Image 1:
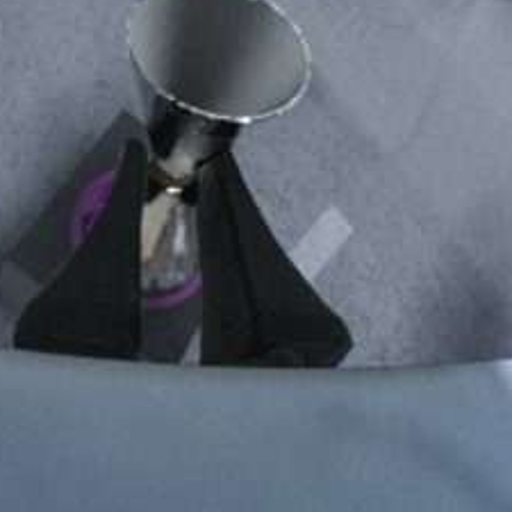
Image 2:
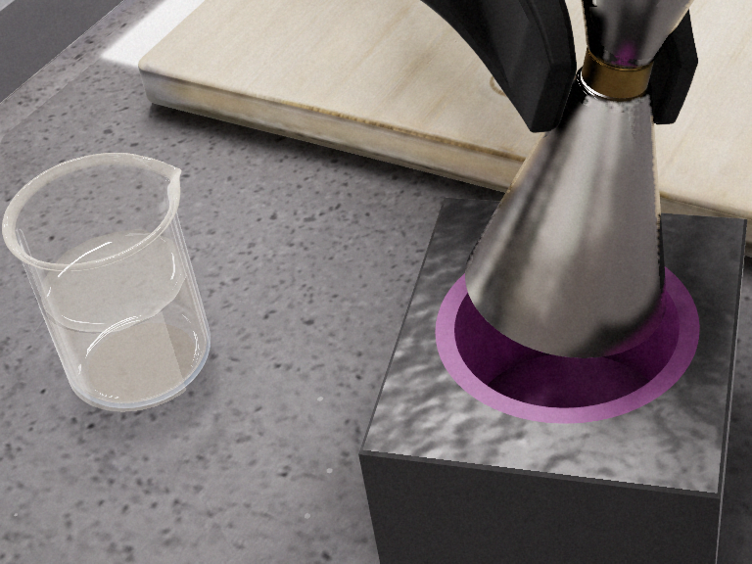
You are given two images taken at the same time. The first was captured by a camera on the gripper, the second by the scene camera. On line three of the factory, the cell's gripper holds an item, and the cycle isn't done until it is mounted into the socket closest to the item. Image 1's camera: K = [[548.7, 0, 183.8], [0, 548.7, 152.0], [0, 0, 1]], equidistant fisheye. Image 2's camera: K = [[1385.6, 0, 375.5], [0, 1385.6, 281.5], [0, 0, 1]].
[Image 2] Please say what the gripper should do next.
Swing the item's tail end 11° left, pivoting on its leading end. Move the item 5.8 mm toward the camera. Then slide it straight in.
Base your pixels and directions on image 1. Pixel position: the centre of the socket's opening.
(145, 234)
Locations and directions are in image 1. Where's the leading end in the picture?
(145, 241)
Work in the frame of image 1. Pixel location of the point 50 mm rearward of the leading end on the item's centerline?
(168, 180)
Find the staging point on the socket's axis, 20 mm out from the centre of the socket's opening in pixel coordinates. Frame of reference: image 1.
(162, 218)
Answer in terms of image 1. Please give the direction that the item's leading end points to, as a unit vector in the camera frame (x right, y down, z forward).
[-0.20, 0.52, 0.83]
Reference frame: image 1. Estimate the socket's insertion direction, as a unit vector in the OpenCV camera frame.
[-0.38, 0.44, 0.81]
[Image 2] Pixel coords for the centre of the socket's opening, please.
(565, 324)
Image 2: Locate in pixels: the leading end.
(565, 284)
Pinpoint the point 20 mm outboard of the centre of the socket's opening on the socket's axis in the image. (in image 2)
(563, 260)
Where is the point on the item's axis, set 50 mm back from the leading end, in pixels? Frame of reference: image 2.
(606, 111)
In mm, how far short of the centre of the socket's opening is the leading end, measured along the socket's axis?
7.1 mm
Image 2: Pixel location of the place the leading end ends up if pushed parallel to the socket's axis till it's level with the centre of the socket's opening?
(566, 306)
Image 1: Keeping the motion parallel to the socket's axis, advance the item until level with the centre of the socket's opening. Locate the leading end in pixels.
(139, 246)
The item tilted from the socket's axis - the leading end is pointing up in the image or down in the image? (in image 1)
down
